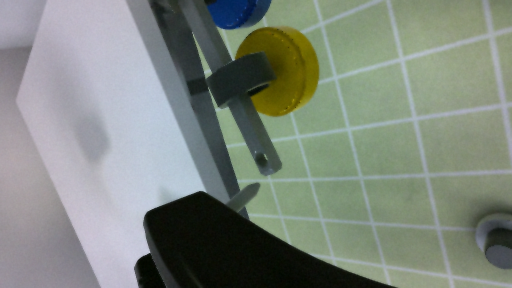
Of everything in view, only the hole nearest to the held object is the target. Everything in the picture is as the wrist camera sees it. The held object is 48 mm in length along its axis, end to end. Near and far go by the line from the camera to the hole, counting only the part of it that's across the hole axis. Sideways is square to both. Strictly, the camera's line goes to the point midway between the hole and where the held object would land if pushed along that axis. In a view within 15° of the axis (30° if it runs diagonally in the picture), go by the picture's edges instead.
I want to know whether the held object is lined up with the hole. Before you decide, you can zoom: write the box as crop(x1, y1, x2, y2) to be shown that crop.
crop(200, 110, 330, 240)
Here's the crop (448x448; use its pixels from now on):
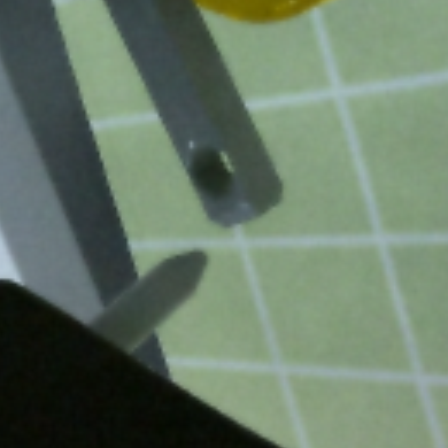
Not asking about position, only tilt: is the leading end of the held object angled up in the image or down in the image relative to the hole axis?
up
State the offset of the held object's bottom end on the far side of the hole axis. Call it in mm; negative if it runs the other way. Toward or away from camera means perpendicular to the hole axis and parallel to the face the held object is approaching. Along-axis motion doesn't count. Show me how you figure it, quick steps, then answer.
Leading end at (201, 256), hole at (210, 171)
Gap along the axis ≈ 14.1 mm
Pushed straight in, it lands at (271, 211)
Its miss has a component of 31.3 px toward the camera
Scale that way ≈ 5.48 px/mm
Offset = 31.3 / 5.48 = 5.7 mm
So: -5.7
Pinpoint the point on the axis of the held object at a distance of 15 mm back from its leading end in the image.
(127, 322)
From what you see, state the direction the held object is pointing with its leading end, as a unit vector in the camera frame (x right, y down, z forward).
[0.54, -0.38, 0.75]
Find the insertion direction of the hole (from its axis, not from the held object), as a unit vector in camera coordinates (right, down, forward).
[0.63, -0.32, 0.71]
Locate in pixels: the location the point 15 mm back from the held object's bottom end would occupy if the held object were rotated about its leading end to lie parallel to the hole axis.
(115, 312)
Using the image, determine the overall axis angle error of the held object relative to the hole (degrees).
7 deg
